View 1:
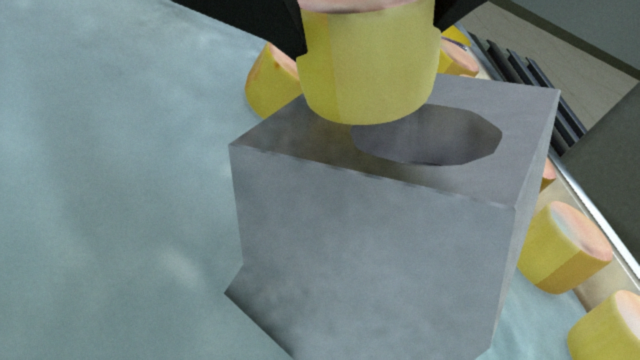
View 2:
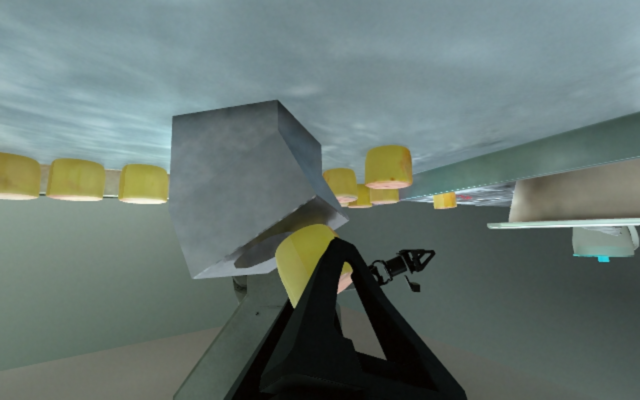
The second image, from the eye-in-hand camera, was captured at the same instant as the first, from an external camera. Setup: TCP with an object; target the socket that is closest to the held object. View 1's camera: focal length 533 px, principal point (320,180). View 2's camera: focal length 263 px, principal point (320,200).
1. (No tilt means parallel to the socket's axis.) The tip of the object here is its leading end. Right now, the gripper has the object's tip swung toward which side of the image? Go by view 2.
Right

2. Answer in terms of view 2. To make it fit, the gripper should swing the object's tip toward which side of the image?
Left

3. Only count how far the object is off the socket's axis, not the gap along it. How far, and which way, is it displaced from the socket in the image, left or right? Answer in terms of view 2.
20.0 mm right

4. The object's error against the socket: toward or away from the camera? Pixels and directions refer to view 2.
Toward

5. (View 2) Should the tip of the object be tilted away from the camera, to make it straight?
No

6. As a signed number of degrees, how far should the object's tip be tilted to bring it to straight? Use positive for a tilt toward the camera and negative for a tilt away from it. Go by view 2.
+7.8°

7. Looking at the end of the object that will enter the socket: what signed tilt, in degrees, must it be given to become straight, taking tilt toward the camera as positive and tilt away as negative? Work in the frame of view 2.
7.8°
